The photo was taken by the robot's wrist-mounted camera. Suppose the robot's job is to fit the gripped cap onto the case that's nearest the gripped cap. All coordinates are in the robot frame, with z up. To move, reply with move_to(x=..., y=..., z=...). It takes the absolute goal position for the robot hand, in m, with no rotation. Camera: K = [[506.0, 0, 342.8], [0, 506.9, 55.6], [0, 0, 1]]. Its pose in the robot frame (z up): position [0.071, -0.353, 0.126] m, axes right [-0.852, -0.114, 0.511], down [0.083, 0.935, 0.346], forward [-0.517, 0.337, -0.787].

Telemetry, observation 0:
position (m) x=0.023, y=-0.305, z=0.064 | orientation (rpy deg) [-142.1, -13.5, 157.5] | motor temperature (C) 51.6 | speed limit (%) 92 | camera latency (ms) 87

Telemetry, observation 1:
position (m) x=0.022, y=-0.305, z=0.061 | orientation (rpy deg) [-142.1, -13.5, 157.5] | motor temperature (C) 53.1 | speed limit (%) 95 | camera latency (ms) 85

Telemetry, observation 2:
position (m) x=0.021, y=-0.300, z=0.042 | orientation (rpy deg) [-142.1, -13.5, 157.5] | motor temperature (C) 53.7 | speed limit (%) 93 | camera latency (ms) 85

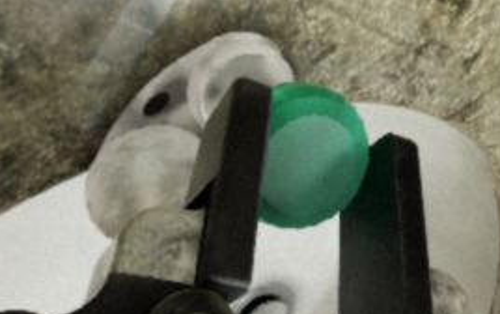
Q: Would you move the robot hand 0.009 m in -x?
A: move_to(x=0.012, y=-0.300, z=0.042)
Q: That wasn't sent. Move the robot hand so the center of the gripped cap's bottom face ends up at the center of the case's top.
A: move_to(x=0.023, y=-0.302, z=0.018)
